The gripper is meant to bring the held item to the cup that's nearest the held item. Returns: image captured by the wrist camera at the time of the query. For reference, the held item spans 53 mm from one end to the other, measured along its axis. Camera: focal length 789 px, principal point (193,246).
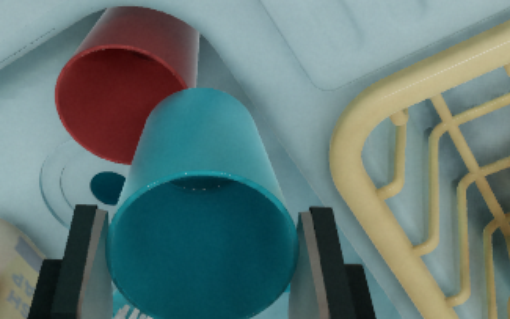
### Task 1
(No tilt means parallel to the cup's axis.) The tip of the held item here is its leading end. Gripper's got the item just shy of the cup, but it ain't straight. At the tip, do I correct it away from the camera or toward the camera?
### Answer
Toward
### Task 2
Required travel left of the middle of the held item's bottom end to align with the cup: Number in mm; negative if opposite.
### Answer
23.0
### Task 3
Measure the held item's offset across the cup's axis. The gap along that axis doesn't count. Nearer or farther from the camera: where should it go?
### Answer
farther
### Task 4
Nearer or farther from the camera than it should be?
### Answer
nearer
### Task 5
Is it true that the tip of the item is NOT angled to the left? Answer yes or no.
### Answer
no
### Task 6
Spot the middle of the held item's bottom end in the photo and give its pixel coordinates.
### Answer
(199,140)
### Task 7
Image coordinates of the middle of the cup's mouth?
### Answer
(123,108)
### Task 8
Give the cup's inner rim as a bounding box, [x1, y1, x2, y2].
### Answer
[58, 49, 189, 162]
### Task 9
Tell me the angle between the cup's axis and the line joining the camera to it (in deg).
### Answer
36
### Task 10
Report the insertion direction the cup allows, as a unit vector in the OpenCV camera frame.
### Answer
[0.14, -0.68, 0.72]
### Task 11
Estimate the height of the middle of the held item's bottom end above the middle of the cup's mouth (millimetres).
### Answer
18.2
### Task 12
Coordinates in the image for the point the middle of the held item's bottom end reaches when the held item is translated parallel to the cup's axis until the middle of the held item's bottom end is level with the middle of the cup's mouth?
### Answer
(208,103)
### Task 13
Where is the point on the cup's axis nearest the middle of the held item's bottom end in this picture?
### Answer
(110,145)
